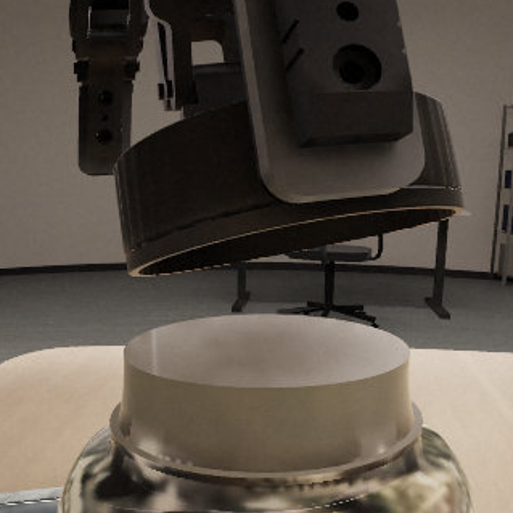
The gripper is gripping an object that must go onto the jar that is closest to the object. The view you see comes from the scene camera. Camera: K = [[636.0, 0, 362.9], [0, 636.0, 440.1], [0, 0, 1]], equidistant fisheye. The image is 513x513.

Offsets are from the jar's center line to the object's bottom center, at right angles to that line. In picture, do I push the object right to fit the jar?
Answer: No
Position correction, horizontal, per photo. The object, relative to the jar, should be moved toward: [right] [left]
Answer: Left
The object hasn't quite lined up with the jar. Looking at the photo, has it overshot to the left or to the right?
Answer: It has overshot to the right.
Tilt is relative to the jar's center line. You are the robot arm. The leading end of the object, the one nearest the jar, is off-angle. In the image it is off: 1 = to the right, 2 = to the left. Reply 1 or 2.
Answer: 1
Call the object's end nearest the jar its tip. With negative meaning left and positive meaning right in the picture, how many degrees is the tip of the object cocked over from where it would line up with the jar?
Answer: 12°
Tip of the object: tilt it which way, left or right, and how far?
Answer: 12° to the left
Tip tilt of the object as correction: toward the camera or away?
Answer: As correction, the tip should be tilted 10° away from the camera.
